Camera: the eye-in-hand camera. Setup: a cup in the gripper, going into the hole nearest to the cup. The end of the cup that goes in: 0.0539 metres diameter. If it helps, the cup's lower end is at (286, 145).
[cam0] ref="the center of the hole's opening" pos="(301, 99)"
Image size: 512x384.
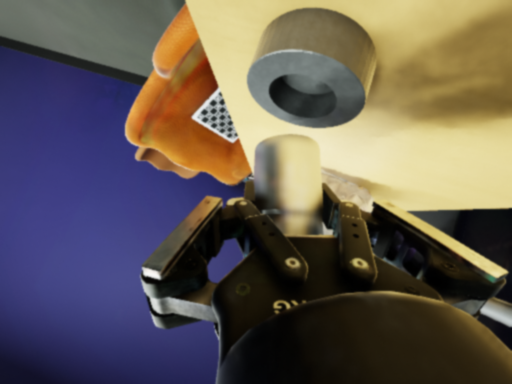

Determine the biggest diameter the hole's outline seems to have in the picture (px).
69 px
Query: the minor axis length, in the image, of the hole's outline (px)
42 px
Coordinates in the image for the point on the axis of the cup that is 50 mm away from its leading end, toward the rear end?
(287, 205)
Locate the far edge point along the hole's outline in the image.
(296, 115)
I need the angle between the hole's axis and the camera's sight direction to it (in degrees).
58 degrees
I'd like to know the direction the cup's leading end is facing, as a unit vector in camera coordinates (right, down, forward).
[0.01, -0.99, 0.16]
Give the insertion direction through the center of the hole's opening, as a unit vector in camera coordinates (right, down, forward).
[0.31, -0.95, 0.09]
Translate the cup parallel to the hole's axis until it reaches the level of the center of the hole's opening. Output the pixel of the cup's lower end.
(299, 104)
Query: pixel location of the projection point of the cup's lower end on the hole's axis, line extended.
(287, 142)
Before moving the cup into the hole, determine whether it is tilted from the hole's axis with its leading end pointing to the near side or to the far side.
far side
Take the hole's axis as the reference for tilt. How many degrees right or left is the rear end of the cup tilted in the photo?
18° right.
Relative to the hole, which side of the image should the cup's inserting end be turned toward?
Right
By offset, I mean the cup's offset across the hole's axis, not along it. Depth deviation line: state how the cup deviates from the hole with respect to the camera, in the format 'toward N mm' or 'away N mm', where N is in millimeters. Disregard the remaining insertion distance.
away 8 mm
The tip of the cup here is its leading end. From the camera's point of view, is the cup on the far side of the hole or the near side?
The far side
